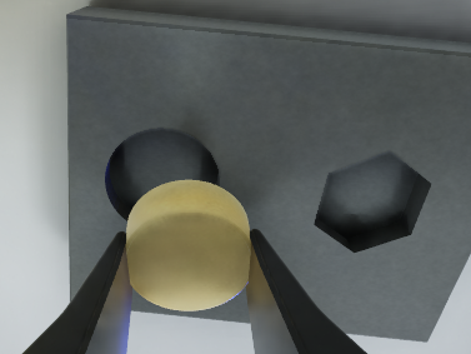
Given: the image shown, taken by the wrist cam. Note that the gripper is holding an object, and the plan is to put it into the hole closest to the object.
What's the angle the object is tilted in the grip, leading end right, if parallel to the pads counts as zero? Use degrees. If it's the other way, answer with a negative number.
0

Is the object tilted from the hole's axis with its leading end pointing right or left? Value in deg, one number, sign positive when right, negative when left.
-2

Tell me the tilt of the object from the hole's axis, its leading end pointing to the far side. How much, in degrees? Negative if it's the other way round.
-7

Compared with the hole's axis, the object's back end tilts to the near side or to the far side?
far side

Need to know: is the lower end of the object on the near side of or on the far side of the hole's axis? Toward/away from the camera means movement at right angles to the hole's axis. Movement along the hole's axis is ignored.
far side

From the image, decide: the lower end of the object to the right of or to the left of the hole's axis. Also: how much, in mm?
right, 8.0 mm

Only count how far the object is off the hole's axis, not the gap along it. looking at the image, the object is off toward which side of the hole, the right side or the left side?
the right side
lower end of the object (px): x=187, y=231
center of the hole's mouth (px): x=161, y=183
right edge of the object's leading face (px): x=248, y=234
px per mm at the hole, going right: 3.4
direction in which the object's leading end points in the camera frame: [0.04, -0.58, 0.82]
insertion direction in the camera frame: [0.06, -0.47, 0.88]
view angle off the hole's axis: 25°

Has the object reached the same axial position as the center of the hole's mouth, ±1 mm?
no
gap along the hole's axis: 16.7 mm
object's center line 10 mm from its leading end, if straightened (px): x=187, y=252
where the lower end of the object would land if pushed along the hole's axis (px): x=187, y=202
